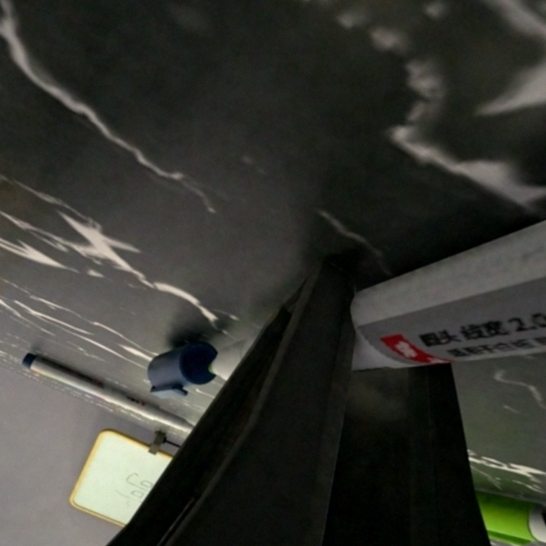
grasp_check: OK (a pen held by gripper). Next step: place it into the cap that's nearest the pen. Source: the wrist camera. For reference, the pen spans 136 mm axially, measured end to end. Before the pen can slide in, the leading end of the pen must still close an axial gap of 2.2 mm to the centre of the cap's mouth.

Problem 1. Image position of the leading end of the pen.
[211, 368]

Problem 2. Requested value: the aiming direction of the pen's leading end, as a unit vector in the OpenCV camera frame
[-0.39, 0.29, 0.87]

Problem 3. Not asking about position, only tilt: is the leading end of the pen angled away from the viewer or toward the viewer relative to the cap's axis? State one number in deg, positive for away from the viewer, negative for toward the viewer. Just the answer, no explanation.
1

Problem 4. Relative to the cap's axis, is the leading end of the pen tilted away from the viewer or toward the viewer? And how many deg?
1 degree away

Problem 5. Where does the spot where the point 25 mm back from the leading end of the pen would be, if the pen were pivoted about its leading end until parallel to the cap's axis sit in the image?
[246, 360]

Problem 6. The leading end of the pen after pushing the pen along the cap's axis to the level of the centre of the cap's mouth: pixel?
[208, 368]

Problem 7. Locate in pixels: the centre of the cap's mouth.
[200, 362]

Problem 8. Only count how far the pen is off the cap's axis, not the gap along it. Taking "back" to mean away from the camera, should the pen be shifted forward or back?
forward

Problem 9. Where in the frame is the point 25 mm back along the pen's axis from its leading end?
[244, 360]

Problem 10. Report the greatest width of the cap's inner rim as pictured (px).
38

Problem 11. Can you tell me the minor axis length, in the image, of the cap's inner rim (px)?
35

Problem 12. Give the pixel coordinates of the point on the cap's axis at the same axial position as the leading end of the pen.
[202, 362]

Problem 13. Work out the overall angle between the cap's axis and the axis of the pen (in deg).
1
